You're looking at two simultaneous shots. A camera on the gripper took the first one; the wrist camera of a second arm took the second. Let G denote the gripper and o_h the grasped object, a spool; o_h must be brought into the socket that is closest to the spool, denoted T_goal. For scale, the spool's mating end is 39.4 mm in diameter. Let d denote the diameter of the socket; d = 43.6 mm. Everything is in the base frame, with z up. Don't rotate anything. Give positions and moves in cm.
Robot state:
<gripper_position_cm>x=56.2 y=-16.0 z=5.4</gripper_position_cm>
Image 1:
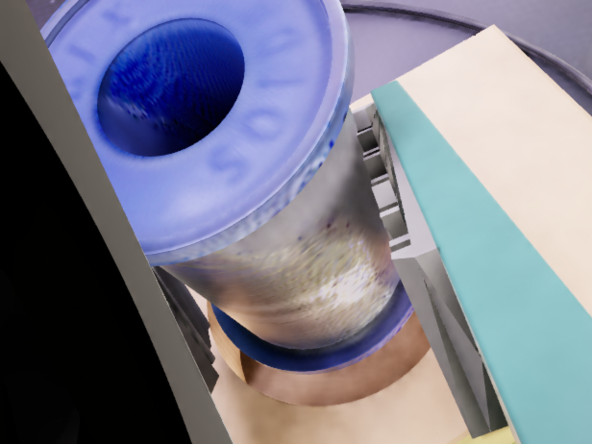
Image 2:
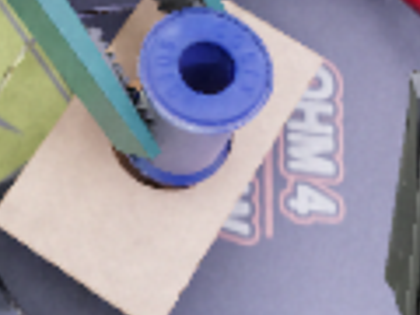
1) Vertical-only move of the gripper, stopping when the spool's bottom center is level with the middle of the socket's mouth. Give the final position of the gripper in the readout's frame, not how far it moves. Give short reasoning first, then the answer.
Now at x=56.2 y=-16.0 z=5.4
Move by x=0.0 y=0.0 z=-0.4
x: 56.2 + 0.0 = 56.2
y: -16.0 + 0.0 = -16.0
z: 5.4 - 0.4 = 5.0
=> x=56.2 y=-16.0 z=5.0
